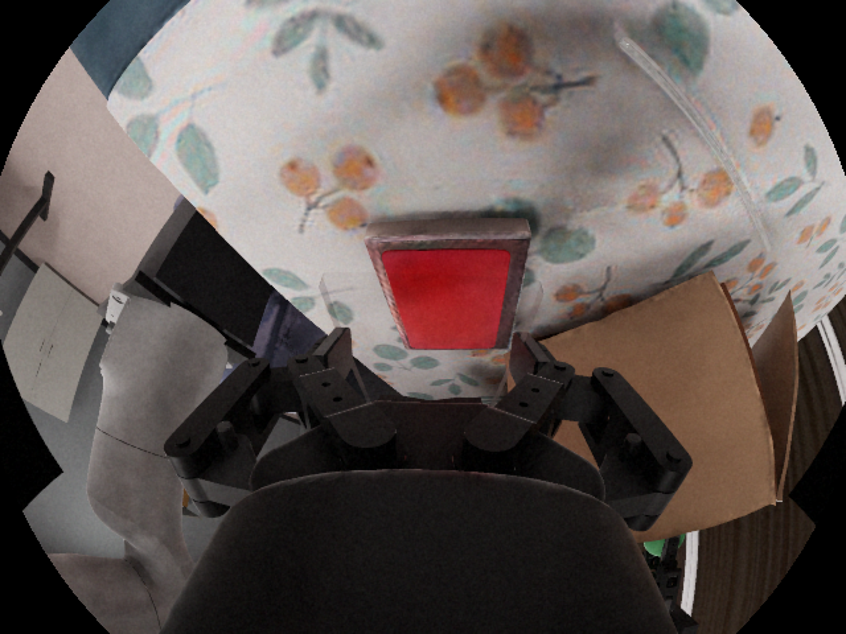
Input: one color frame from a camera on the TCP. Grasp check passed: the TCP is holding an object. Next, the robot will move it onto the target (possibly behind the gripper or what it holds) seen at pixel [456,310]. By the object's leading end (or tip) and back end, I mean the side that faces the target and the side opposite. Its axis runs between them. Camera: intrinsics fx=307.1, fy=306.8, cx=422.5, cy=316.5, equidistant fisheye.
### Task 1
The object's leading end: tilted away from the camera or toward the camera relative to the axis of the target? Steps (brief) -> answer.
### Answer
If it were straight, the object would be seen about 67° from end-on
It's seen about 62° from end-on
Its back end leans 67 - 62 = 5° toward the camera, so its leading end points away from the camera
Answer: away
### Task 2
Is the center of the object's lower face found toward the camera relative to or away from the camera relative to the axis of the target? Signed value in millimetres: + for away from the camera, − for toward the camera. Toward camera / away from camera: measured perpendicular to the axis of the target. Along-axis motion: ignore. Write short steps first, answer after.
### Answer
Leading end at x=432, y=361, target at x=456, y=310
Gap along the axis ≈ 41.4 mm
Pushed straight on, it lands at x=435, y=295
Its miss has a component of 13.8 px toward the camera
Scale that way ≈ 0.92 px/mm
Offset = 13.8 / 0.92 = 15.0 mm
Answer: -15.0
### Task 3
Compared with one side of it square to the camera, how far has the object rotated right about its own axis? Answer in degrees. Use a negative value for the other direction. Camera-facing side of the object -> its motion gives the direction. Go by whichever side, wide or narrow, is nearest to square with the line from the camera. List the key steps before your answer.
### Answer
Across its leading end, its midline runs from x=352, y=357 to x=512, y=362
Square to the camera, that would run from x=353, y=358 to x=512, y=362
So it's rolled about 1° right
Answer: 1
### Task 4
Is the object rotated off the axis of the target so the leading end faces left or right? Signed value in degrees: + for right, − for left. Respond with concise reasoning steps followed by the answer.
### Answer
Leading end at x=432, y=361
10 mm back along its center line: x=432, y=378
If it were straight, that would be at x=432, y=379
The difference has a component of 0.4 px right
At about 1.98 px/mm, that's 0.4 / 1.98 = 0.2 mm
Its back end leans asin(0.2 / 10) = 1° that way, so its leading end points left
Answer: -1
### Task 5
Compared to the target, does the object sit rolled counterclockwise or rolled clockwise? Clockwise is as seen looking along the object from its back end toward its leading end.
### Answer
clockwise
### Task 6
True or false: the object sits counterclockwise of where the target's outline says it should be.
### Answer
False.
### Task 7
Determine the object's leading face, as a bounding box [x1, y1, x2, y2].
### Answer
[321, 272, 551, 404]
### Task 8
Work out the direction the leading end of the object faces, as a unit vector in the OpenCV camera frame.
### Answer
[0.04, -0.80, 0.60]
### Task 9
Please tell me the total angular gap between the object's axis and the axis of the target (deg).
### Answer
5
